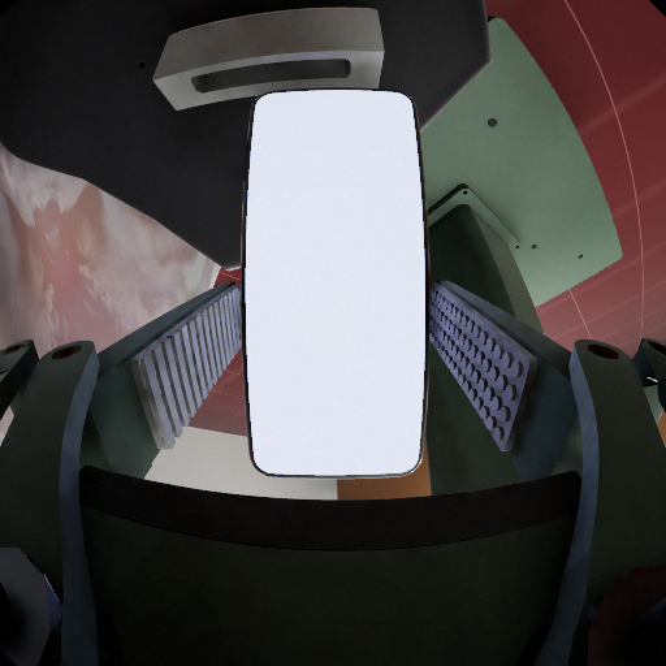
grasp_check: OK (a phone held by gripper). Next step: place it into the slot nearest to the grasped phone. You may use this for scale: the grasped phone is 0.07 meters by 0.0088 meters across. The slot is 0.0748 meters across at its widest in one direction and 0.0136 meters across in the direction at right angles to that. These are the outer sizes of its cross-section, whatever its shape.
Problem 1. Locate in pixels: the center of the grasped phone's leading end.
(333, 91)
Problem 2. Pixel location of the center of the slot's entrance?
(268, 73)
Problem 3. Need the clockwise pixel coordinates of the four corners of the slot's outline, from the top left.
(188, 78), (351, 58), (350, 78), (198, 94)
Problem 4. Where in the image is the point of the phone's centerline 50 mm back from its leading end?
(334, 190)
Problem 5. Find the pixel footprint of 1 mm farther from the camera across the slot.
1.4
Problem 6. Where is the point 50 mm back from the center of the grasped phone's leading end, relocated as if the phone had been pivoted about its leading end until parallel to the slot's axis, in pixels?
(334, 188)
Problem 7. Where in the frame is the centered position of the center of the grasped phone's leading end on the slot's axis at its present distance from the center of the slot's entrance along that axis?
(265, 94)
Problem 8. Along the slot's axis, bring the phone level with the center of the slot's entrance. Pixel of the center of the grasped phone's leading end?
(333, 69)
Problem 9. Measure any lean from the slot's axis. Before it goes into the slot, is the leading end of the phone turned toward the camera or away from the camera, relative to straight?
toward
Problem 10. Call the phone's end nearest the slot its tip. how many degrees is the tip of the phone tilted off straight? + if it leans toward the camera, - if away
+3°
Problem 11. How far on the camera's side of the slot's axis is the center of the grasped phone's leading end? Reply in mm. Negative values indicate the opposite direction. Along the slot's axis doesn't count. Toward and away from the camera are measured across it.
3.7
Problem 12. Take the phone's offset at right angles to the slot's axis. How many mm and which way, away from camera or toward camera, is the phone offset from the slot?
3.7 mm toward the camera.
